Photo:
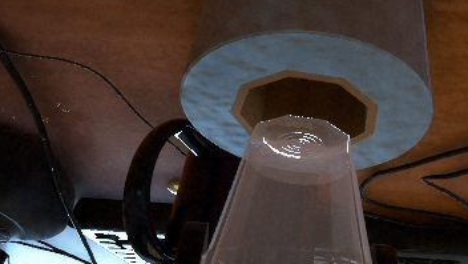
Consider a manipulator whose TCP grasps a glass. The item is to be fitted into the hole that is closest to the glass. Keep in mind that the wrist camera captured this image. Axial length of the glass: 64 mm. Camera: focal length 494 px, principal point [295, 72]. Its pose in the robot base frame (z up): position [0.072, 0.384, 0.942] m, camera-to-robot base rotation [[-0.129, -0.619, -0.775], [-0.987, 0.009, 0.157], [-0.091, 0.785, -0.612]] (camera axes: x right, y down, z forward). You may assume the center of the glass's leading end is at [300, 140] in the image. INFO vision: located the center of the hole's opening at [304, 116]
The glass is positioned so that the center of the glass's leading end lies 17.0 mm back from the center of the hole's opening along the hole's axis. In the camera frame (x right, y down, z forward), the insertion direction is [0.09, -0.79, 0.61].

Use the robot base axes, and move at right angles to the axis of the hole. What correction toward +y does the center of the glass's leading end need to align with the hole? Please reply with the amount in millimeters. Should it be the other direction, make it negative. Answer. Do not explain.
1.5

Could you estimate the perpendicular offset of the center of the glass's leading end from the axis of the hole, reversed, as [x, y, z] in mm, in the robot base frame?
[-11.8, 1.5, 0.0]

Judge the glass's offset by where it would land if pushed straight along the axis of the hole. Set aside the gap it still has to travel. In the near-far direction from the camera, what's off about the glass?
It's too near the camera.

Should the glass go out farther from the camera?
Yes

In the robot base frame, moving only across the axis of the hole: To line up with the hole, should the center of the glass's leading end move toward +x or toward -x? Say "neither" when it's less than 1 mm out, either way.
-x
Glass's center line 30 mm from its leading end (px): [292, 232]
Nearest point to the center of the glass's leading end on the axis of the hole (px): [300, 157]
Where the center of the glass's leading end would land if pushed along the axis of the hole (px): [304, 97]
